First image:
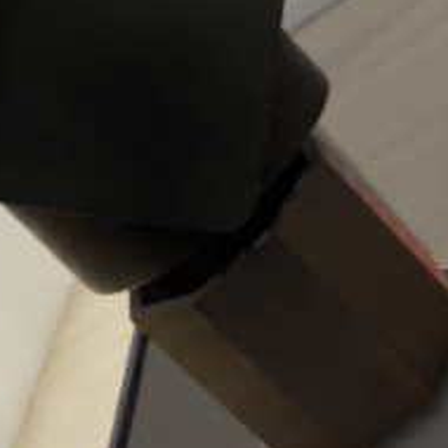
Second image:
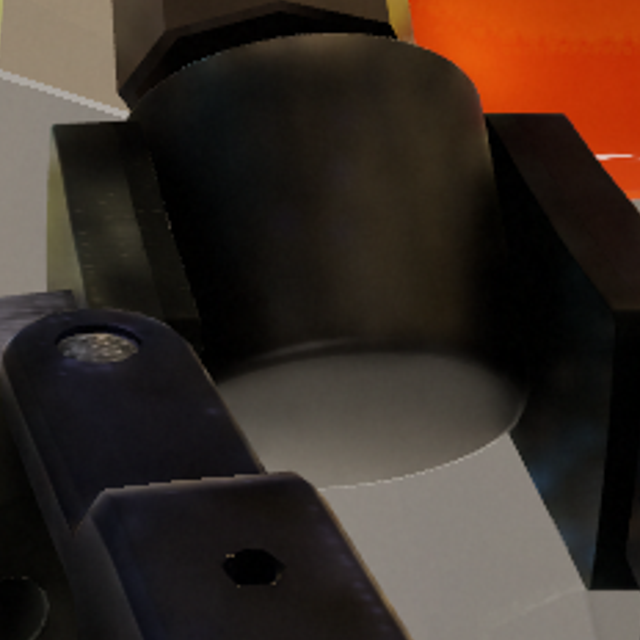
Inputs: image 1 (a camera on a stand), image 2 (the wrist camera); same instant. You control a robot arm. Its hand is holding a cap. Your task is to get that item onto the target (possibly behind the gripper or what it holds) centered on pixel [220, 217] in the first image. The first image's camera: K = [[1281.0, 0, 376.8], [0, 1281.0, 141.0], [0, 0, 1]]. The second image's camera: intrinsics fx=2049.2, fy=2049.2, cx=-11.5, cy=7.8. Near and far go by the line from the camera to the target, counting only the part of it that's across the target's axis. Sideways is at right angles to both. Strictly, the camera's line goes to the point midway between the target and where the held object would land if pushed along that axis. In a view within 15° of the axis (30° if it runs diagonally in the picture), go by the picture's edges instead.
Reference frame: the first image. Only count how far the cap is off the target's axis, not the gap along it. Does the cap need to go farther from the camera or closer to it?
Closer to the camera, by 2.7 mm.
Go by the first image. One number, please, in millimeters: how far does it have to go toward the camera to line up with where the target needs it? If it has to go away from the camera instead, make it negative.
+2.7 mm
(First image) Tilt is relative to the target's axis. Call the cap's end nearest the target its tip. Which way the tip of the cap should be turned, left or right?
It should be turned to the right.
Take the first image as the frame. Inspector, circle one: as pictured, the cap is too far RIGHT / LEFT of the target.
Right
